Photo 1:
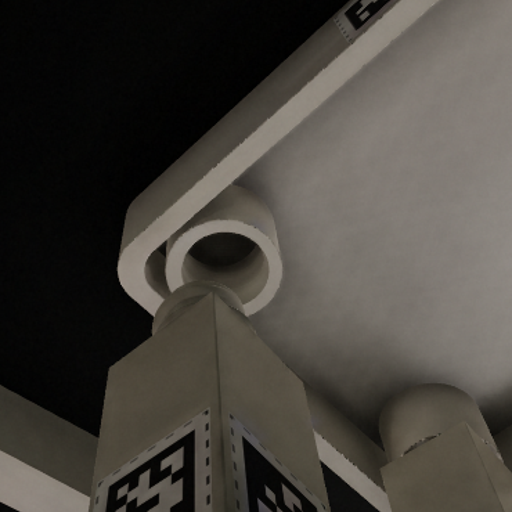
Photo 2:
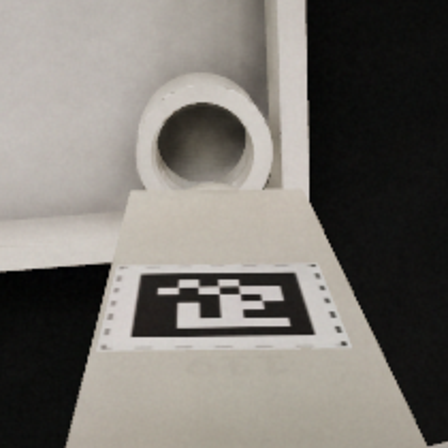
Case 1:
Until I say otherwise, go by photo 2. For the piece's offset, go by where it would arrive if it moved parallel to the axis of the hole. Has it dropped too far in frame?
Yes
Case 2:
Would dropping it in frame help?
No
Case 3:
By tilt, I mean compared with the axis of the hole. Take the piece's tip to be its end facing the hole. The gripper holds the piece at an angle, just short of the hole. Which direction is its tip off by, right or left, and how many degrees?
Right, 1.5 degrees
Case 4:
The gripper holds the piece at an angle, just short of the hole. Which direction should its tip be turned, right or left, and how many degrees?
Left, 1.5 degrees
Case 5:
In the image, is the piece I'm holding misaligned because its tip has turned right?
Yes
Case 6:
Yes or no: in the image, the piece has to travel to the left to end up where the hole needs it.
Yes
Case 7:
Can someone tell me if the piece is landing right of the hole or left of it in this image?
It's landing right of it.
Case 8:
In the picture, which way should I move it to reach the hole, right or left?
left
